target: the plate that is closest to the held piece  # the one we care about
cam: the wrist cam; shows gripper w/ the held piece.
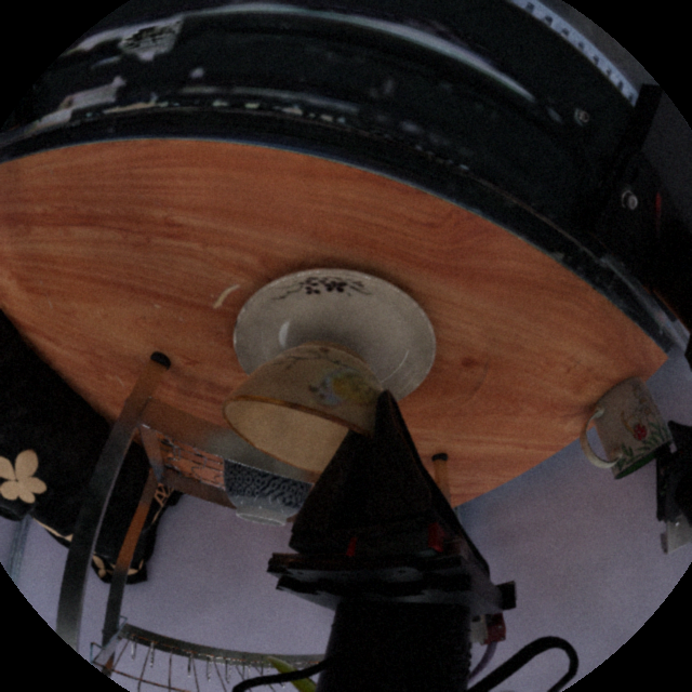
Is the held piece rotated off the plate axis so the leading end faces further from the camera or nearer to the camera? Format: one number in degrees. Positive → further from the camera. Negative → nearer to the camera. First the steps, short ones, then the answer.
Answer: If it were straight, the held piece would be seen about 49° from end-on
It's seen about 55° from end-on
Its tail end leans 55 - 49 = 6° further from the camera, so its leading end points nearer to the camera
Answer: -6

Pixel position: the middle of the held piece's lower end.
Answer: (331, 368)

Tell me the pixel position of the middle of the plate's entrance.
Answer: (334, 360)

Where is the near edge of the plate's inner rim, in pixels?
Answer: (344, 275)

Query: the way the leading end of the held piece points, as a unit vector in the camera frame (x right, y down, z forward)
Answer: [0.23, -0.73, 0.64]

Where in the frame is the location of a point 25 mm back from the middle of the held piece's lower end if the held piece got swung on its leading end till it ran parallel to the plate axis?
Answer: (328, 396)

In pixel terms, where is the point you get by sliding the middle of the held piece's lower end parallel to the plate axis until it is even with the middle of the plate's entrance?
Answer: (332, 360)
